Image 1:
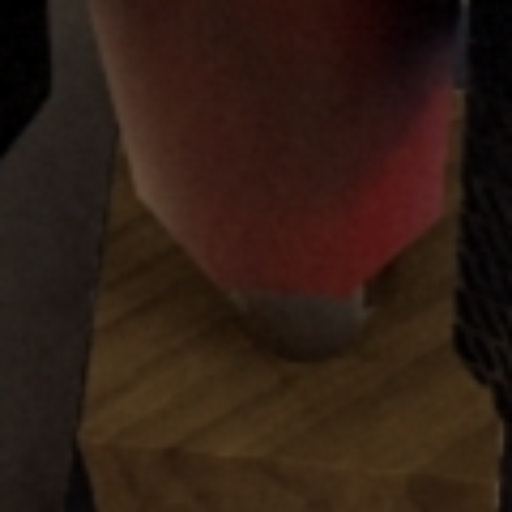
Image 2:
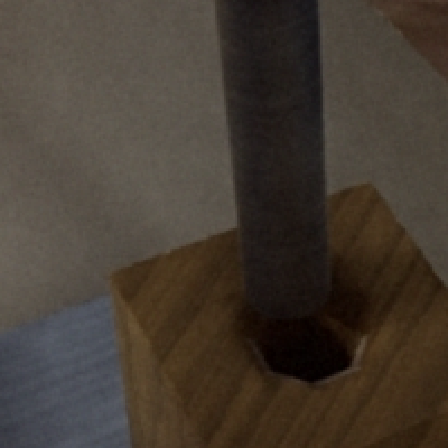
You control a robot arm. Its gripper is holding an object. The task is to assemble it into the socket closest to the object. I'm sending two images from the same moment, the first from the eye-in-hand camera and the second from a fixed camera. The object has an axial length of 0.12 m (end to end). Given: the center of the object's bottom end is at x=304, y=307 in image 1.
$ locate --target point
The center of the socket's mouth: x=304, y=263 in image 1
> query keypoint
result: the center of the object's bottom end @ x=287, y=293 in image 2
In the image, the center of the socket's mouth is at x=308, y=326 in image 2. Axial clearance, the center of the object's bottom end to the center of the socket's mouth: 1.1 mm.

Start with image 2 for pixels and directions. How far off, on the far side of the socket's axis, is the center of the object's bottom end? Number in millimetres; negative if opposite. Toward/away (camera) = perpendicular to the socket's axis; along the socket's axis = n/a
3.2
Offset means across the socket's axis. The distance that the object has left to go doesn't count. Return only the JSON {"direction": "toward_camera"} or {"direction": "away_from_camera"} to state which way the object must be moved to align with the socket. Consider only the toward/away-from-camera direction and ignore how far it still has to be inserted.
{"direction": "toward_camera"}
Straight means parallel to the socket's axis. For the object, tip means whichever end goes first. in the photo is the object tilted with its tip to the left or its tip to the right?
right
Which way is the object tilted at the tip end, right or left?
Right
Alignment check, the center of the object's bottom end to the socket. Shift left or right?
Right
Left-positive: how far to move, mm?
-2.2 mm
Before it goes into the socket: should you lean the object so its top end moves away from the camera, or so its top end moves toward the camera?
toward
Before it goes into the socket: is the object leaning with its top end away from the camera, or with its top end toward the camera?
away
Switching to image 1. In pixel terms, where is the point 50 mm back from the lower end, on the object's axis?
x=288, y=98
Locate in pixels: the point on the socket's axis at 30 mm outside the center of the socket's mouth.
x=292, y=87
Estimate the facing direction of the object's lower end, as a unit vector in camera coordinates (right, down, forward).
[0.10, 0.43, 0.90]
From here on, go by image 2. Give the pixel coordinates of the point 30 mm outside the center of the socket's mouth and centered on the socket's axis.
x=321, y=91
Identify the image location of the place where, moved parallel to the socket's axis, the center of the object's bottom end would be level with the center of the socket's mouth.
x=287, y=300
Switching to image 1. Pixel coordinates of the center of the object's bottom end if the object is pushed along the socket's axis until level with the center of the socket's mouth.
x=305, y=313
